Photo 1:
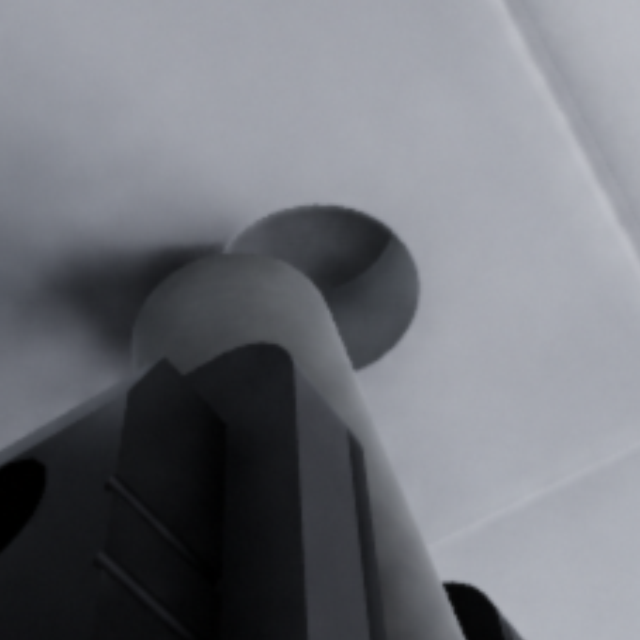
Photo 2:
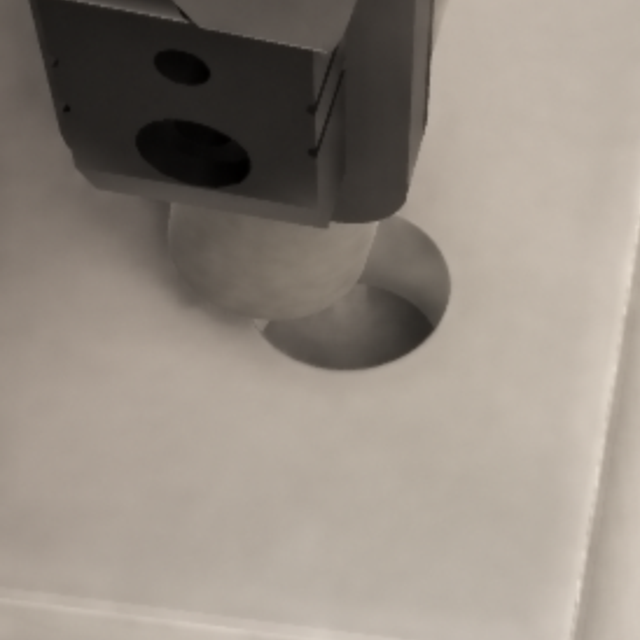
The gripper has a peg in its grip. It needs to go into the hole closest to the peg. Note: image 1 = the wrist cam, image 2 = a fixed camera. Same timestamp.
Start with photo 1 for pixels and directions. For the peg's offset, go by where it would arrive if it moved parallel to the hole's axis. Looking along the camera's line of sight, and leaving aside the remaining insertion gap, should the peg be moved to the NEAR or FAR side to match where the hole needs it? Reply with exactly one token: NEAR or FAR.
NEAR

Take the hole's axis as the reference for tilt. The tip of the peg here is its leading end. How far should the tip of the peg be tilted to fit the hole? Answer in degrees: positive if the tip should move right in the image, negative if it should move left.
+7.0°

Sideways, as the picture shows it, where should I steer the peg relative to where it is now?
Further right

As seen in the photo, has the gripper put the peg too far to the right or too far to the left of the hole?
It has put it too far to the left.

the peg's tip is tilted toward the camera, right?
no
